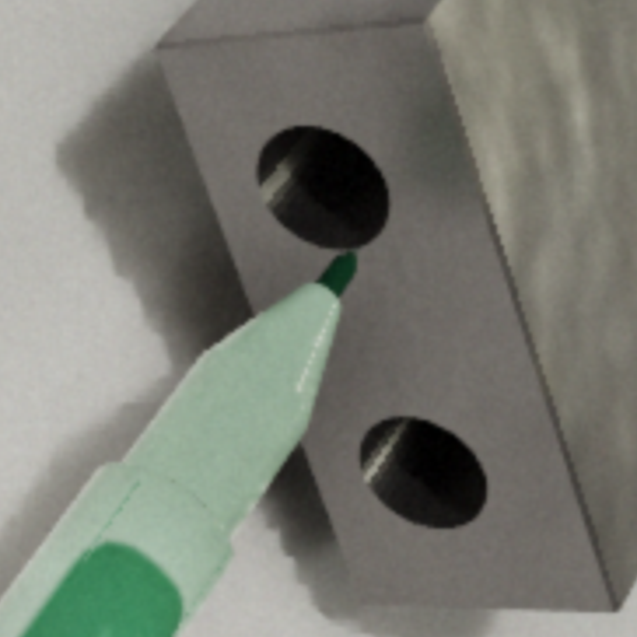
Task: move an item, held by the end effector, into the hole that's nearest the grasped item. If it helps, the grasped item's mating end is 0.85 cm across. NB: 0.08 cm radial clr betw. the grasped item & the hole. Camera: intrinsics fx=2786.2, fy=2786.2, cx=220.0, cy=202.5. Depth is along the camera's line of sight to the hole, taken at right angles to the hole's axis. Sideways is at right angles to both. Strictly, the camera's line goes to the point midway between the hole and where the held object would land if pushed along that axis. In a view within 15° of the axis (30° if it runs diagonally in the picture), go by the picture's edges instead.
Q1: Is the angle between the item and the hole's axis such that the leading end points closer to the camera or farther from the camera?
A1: closer

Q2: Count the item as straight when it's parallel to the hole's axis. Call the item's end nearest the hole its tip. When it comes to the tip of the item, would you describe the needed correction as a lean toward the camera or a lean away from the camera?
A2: Away

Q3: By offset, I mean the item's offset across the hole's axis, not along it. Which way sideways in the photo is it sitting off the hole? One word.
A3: right

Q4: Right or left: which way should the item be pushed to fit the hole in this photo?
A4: It should be pushed to the left.
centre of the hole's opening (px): (322, 188)
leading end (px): (359, 246)
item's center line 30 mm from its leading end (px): (120, 579)
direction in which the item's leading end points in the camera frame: [0.52, -0.68, 0.53]
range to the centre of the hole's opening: 19.2 cm
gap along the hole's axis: 4.4 mm
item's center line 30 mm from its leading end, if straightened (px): (157, 515)
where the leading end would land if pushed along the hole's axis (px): (384, 211)
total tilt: 16°
